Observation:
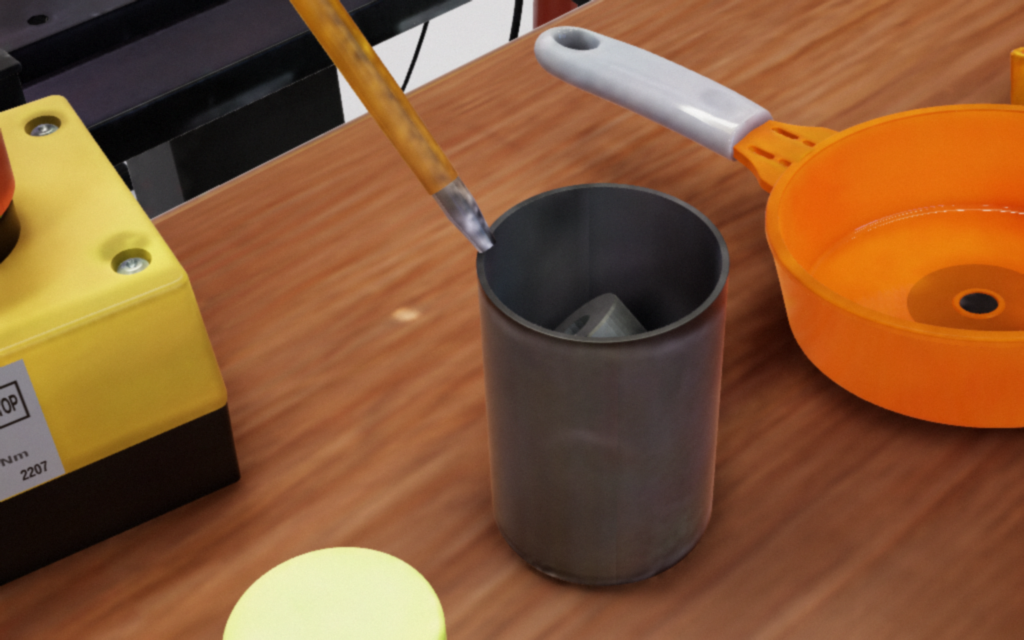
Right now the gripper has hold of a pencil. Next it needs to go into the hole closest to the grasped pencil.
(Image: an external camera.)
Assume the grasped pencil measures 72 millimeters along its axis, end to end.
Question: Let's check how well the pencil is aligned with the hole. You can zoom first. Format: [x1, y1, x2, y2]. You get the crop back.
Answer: [310, 70, 660, 420]
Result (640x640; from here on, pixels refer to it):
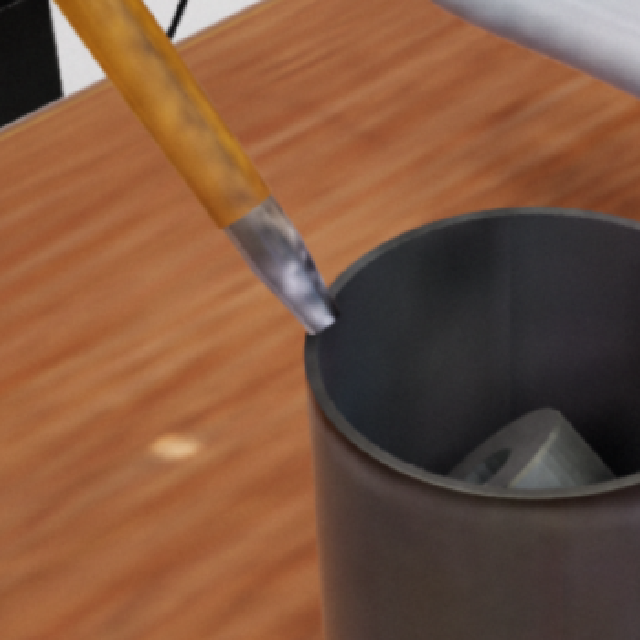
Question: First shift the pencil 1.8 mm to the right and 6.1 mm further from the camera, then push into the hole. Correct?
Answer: Not yet. Swing the pencil's tail end 7° to the left, pivoting on its leading end. Then make that move, and guide it straight in.
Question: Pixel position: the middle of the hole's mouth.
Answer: (483, 472)
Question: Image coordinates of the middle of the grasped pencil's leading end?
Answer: (325, 324)
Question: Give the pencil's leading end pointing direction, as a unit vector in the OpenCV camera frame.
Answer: [0.57, 0.80, 0.21]
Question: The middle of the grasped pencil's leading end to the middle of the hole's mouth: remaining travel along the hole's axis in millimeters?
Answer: 22.2 mm
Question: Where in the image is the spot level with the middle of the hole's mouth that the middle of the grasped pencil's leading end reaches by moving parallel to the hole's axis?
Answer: (480, 497)
